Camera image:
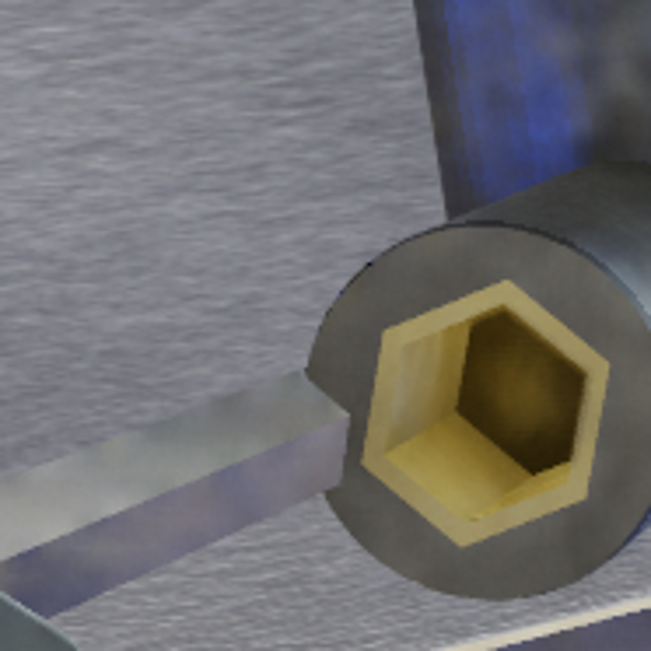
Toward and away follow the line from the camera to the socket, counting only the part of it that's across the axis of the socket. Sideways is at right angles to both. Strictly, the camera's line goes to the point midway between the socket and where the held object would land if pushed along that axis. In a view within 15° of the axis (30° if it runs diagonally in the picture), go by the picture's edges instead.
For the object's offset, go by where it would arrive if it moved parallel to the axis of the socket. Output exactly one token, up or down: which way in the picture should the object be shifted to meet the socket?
down
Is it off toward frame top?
Yes
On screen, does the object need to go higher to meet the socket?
No
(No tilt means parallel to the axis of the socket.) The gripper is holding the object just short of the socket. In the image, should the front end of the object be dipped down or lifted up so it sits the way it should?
up
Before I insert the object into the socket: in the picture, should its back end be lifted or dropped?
Dropped
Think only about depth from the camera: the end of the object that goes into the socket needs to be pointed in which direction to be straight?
Away from the camera
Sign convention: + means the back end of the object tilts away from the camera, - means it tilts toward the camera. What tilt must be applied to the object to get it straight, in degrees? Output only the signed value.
-3
